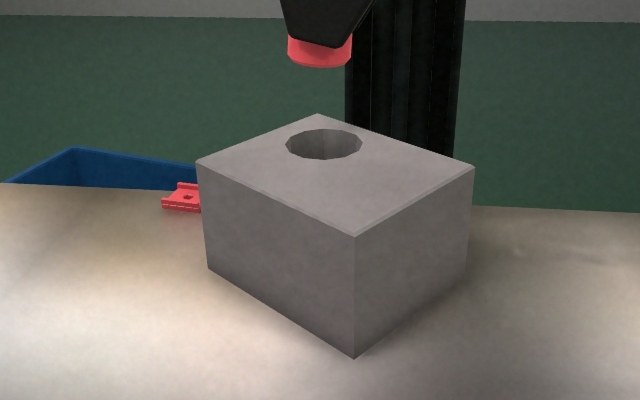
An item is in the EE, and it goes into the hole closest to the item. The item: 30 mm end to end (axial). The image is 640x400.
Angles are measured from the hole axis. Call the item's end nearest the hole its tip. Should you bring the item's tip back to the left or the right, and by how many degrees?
The right, 4°
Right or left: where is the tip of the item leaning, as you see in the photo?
left
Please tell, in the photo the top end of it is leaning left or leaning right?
right
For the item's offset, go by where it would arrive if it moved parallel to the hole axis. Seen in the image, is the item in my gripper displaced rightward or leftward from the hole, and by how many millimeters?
Leftward, 1 mm
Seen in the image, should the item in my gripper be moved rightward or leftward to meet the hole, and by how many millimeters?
Rightward, 1 mm
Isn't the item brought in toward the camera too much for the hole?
No
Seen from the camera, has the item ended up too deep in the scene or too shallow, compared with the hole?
Too deep
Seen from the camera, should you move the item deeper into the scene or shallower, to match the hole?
Shallower
